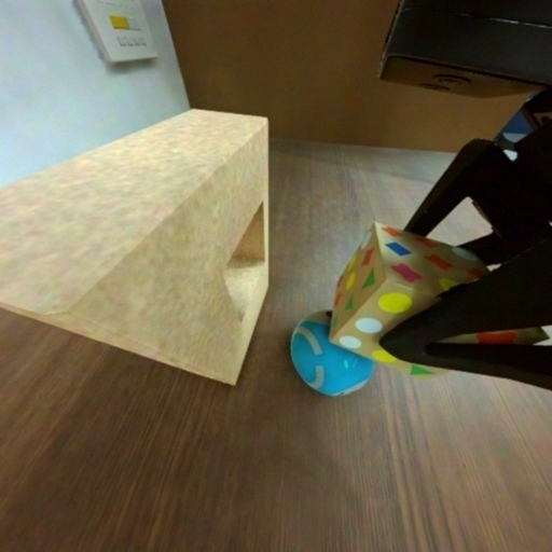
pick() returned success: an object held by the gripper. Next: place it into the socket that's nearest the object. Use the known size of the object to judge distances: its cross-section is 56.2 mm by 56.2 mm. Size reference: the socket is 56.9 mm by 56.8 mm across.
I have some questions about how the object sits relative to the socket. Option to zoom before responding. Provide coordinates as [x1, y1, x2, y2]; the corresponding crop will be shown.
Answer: [190, 120, 470, 400]
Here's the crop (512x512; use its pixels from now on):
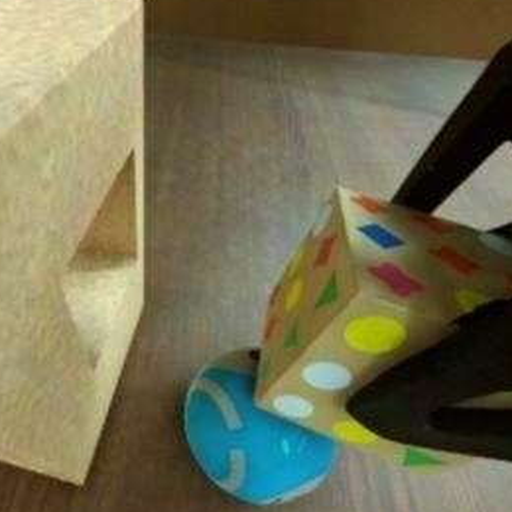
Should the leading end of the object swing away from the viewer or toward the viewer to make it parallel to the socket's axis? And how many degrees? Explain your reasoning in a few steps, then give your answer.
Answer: If it were straight, the object would be seen about 107° from end-on
It's seen about 105° from end-on
Its back end leans 107 - 105 = 2° toward the viewer, so its leading end points away from the viewer
Final answer: toward, 2°
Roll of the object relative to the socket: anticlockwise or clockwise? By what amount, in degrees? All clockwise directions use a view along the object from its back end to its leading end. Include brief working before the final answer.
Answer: Across its leading end, its midline runs from (260, 342) to (342, 224)
Matched to the socket, that would run from (262, 331) to (342, 236)
So it's rolled about 11° clockwise
Final answer: clockwise, 11°
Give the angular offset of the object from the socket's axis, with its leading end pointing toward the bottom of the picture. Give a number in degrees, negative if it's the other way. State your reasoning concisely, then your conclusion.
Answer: Leading end at (293, 294)
30 mm back along its center line: (386, 328)
If it were straight, that would be at (389, 315)
The difference has a component of 13.1 px toward the bottom of the picture
At about 3.15 px/mm, that's 13.1 / 3.15 = 4.2 mm
Its back end leans asin(4.2 / 30) = 8° that way, so its leading end points toward the top of the picture
Final answer: -8
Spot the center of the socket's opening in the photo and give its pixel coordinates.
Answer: (112, 266)
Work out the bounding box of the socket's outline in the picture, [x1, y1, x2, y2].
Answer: [58, 144, 137, 373]
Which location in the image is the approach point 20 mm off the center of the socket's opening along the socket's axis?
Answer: (169, 278)
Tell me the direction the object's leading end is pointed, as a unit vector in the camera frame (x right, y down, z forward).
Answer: [-0.93, -0.35, 0.14]
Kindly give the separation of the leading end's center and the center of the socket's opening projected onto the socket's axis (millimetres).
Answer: 61.0 mm
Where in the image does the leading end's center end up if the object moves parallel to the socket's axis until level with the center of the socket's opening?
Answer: (117, 256)
